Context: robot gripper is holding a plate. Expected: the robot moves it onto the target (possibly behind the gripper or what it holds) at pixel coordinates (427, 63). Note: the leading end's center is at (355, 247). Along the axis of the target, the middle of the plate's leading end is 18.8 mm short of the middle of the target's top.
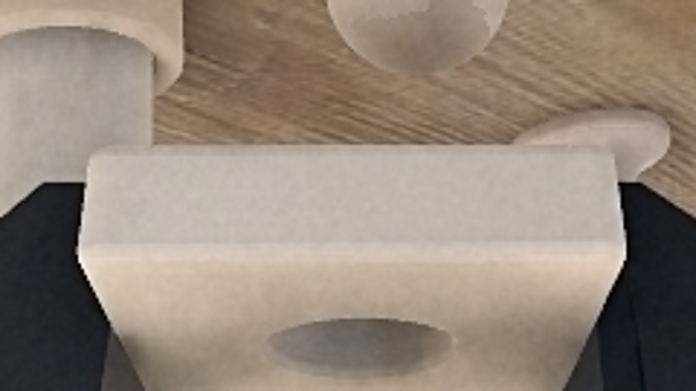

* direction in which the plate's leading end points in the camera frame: [-0.02, -0.83, 0.55]
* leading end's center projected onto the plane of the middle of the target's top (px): (338, 73)
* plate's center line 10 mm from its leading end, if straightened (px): (365, 350)
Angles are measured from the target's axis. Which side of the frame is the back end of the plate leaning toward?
Left
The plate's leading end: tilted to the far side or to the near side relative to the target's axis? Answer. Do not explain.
far side
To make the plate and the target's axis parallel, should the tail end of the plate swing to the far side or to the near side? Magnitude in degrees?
far side, 5.0°
